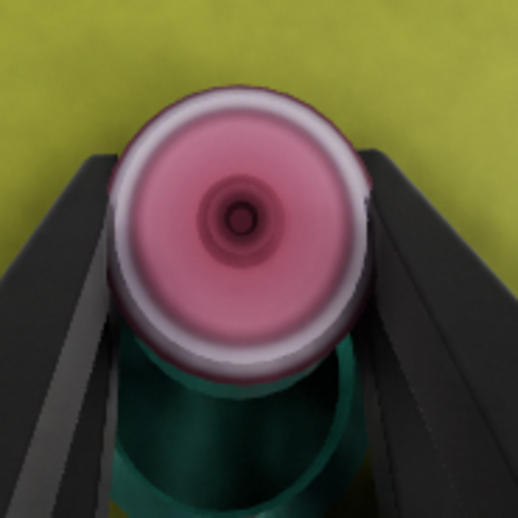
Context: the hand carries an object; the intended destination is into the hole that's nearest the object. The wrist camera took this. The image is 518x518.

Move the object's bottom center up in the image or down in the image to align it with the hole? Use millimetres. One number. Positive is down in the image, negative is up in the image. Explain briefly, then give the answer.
Bottom at [236, 259], hole at [225, 361]
Gap along the axis ≈ 2.4 mm
Pushed straight in, it lands at [235, 263]
Its miss has a component of 98.7 px up in the image
Scale that way ≈ 10.55 px/mm
Offset = 98.7 / 10.55 = 9.4 mm
=> +9.4
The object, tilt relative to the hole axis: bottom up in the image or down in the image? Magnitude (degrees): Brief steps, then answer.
Bottom at [236, 259]
20 mm back along its center line: [241, 220]
If it were straight, that would be at [244, 225]
The difference has a component of 5.0 px up in the image
At about 11.92 px/mm, that's 5.0 / 11.92 = 0.4 mm
Its top leans asin(0.4 / 20) = 1° that way, so its bottom points down in the image
=> Down, 1°
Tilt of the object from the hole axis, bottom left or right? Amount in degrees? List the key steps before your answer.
Bottom at [236, 259]
20 mm back along its center line: [241, 220]
If it were straight, that would be at [244, 225]
The difference has a component of 3.1 px left
At about 11.18 px/mm, that's 3.1 / 11.18 = 0.3 mm
Its top leans asin(0.3 / 20) = 1° that way, so its bottom points right
=> Right, 1°
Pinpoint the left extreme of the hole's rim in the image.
[96, 361]
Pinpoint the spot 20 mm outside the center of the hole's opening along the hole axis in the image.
[231, 345]
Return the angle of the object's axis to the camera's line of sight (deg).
9°
